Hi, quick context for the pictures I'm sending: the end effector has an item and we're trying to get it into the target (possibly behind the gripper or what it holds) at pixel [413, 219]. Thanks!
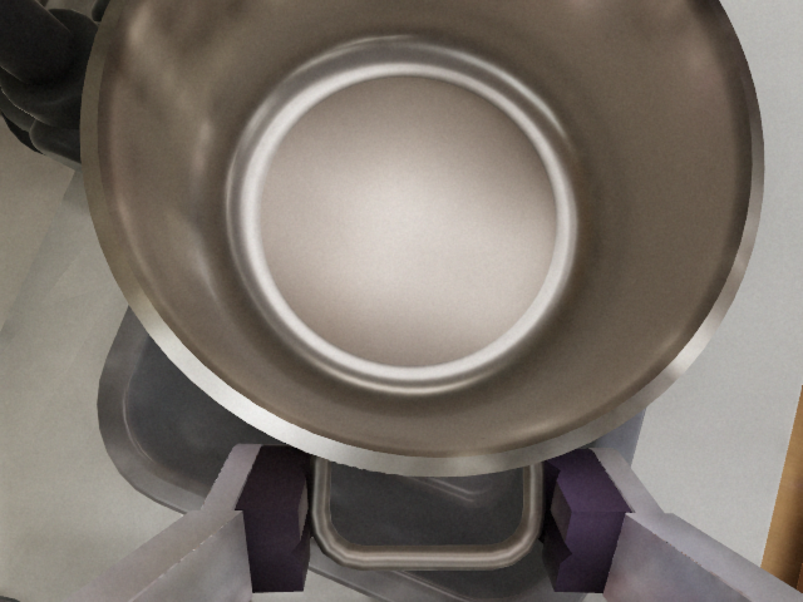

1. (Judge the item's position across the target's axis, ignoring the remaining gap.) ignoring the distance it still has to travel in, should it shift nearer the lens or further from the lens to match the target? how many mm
further from the lens, 7.5 mm
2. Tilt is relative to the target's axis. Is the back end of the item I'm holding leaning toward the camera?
Yes.
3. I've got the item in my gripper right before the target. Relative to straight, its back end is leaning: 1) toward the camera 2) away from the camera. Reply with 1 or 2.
1
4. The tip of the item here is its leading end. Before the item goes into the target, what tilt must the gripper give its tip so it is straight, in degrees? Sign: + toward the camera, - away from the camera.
+4°
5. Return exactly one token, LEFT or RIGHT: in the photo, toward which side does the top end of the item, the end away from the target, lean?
RIGHT
